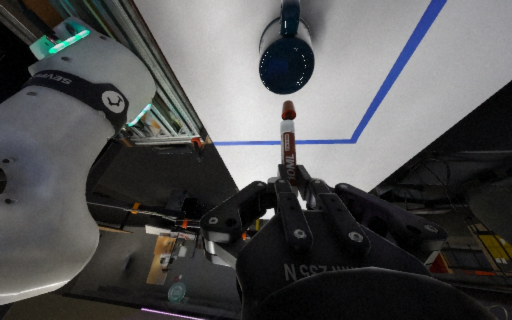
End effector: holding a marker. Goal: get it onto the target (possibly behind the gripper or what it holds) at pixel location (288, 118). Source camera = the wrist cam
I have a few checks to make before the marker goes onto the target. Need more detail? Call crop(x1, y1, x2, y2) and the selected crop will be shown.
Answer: crop(240, 70, 340, 170)
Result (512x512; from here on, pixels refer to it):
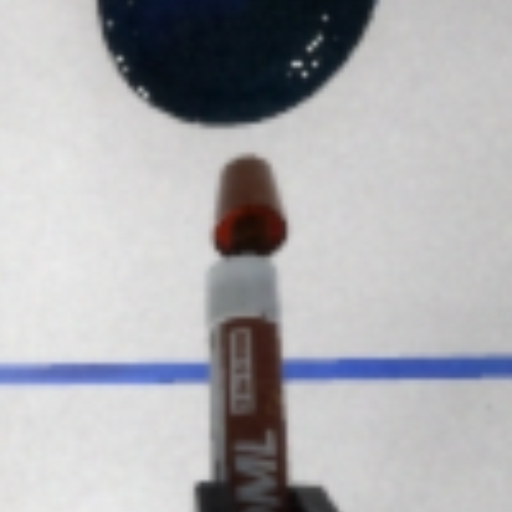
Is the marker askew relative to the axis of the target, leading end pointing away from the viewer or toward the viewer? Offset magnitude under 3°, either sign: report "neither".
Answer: Toward
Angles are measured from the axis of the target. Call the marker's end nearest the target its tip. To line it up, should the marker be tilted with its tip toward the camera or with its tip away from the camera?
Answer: Tilt it 14° with its tip away from the camera.
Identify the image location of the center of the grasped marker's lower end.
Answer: [241, 274]
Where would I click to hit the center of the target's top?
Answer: [250, 249]
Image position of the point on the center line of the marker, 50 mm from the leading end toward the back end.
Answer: [249, 463]
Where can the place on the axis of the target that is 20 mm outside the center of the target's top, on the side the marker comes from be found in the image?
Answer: [254, 307]
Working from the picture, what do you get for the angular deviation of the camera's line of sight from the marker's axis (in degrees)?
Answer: 57°
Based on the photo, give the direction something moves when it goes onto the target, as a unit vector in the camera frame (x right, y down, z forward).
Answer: [0.07, -0.83, 0.55]
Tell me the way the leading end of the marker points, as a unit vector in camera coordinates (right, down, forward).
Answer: [0.03, -0.94, 0.33]
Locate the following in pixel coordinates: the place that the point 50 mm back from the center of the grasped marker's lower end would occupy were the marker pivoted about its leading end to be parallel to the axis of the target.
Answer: [250, 438]
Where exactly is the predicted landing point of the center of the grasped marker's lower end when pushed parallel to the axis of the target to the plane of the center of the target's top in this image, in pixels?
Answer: [240, 258]
